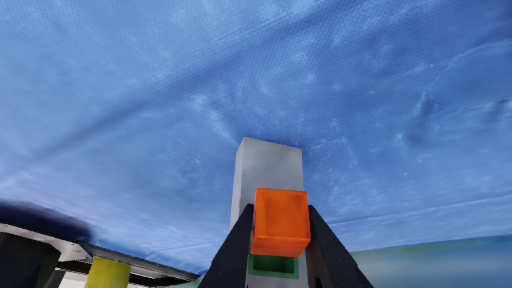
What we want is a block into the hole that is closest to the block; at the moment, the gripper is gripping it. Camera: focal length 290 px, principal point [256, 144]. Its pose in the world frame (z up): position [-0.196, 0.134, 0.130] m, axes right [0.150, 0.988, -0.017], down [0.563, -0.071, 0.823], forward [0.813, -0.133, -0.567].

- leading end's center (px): [275, 232]
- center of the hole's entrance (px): [273, 249]
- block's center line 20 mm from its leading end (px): [280, 216]
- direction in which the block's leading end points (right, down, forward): [-0.09, 0.61, 0.78]
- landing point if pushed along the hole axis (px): [258, 246]
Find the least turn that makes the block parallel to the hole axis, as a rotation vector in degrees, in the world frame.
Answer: [2, 3, -13]
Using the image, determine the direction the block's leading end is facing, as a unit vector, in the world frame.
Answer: [0.97, -0.24, 0.06]
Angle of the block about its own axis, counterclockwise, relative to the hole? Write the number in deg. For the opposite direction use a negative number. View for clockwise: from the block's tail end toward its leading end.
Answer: -1
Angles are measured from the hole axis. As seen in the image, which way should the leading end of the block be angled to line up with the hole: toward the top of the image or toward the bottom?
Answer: top
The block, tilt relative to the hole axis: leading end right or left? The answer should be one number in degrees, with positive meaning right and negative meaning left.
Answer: 13
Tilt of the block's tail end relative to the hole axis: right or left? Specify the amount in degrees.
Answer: left, 13 degrees
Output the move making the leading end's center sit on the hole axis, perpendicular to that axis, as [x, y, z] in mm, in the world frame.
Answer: [4.6, 9.3, 0.8]
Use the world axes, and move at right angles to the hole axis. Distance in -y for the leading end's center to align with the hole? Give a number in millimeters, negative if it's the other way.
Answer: -9.3
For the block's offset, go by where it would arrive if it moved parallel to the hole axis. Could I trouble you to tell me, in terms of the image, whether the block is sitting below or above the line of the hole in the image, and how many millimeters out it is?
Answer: Above, 1.0 mm
